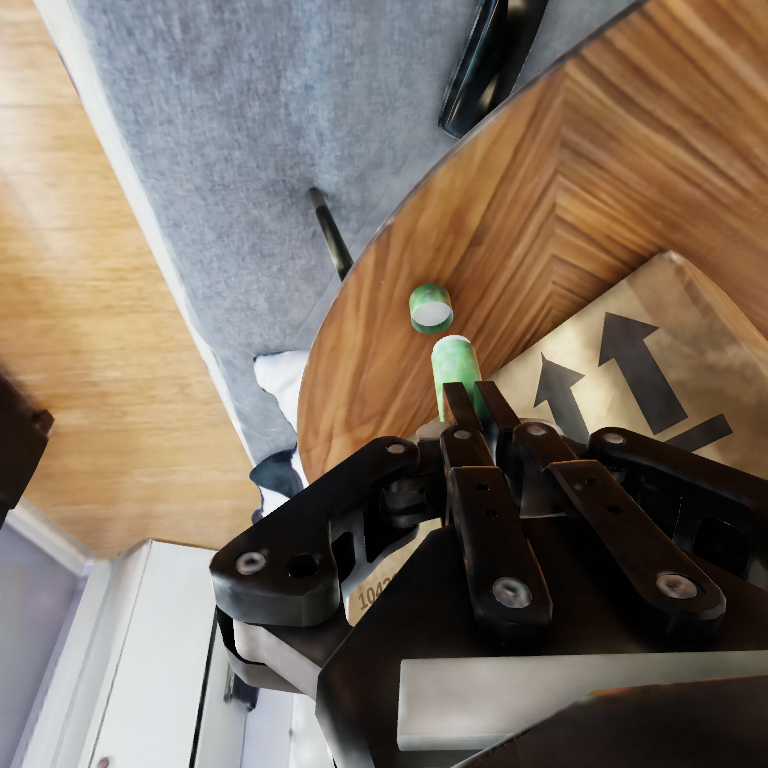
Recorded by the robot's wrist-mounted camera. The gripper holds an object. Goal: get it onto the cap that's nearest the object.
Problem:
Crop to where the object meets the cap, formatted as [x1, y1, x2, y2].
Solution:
[360, 250, 510, 400]
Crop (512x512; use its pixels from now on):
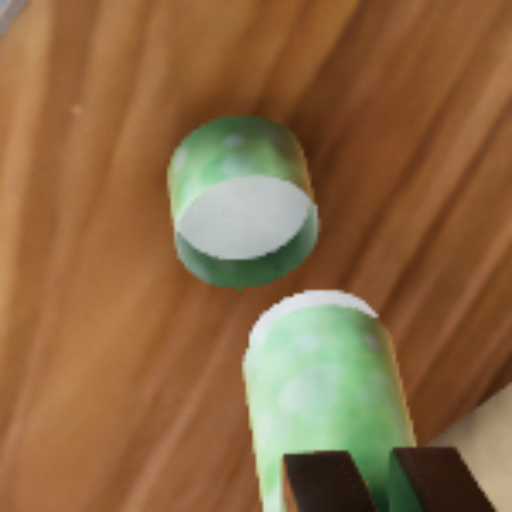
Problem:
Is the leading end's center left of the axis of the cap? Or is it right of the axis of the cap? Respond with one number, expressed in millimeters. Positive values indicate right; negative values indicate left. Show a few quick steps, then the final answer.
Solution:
Leading end at (313, 333), cap at (243, 210)
Gap along the axis ≈ 18.3 mm
Pushed straight on, it lands at (293, 238)
Its miss has a component of 44.1 px right
Scale that way ≈ 7.79 px/mm
Offset = 44.1 / 7.79 = 5.7 mm
Final answer: 5.7
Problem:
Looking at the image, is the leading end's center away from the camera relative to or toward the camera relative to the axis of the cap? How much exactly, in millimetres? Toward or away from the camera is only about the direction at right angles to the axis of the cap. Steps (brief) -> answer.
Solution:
Leading end at (313, 333), cap at (243, 210)
Gap along the axis ≈ 18.3 mm
Pushed straight on, it lands at (293, 238)
Its miss has a component of 37.0 px away from the camera
Scale that way ≈ 5.95 px/mm
Offset = 37.0 / 5.95 = 6.2 mm
Final answer: 6.2 mm away
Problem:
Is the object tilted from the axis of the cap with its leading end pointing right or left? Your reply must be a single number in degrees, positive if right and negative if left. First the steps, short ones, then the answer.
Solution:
Leading end at (313, 333)
10 mm back along its center line: (324, 391)
If it were straight, that would be at (324, 391)
The difference has a component of 0.2 px left
At about 8.52 px/mm, that's 0.2 / 8.52 = 0.0 mm
Its tail end leans asin(0.0 / 10) = 0° that way
Final answer: 0
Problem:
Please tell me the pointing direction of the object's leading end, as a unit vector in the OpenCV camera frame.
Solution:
[-0.04, -0.74, 0.67]
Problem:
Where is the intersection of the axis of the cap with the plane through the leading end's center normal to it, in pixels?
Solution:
(260, 306)
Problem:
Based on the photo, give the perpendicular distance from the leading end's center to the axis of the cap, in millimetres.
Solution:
8.4
